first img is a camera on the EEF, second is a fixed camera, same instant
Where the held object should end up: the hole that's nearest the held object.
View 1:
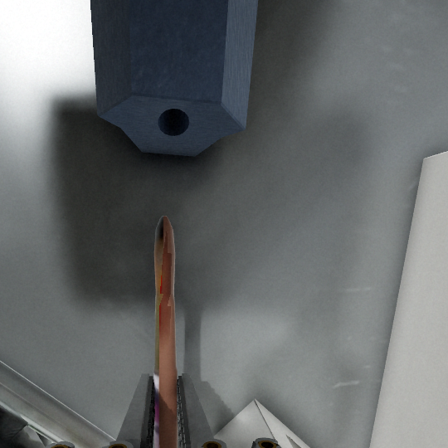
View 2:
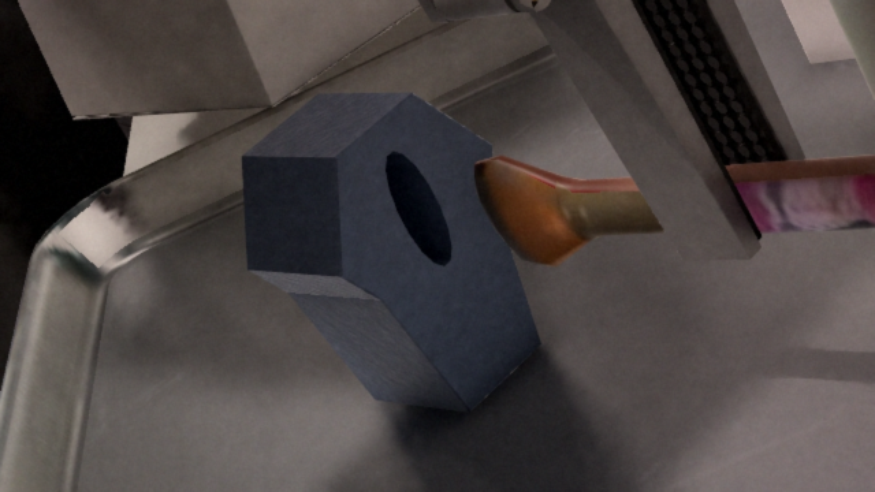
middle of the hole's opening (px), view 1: (173, 123)
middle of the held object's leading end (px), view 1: (164, 218)
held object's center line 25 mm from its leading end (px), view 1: (164, 277)
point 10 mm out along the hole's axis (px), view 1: (172, 153)
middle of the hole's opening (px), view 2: (419, 209)
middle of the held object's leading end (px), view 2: (491, 213)
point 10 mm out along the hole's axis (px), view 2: (443, 210)
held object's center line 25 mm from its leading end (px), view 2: (556, 209)
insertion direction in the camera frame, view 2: [-0.63, -0.04, 0.77]
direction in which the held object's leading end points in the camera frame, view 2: [-0.61, 0.03, 0.79]
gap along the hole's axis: 34.1 mm
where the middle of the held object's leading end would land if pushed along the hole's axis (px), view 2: (406, 210)
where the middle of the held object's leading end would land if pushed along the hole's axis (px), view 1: (164, 121)

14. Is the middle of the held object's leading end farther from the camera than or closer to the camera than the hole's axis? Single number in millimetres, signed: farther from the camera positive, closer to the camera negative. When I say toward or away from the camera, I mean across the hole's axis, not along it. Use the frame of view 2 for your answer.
-4.2

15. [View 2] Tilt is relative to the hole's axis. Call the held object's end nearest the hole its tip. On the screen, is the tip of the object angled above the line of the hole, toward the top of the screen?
No

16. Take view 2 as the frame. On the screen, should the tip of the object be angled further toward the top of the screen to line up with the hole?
Yes

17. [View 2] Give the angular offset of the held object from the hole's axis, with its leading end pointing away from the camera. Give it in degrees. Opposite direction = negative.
1
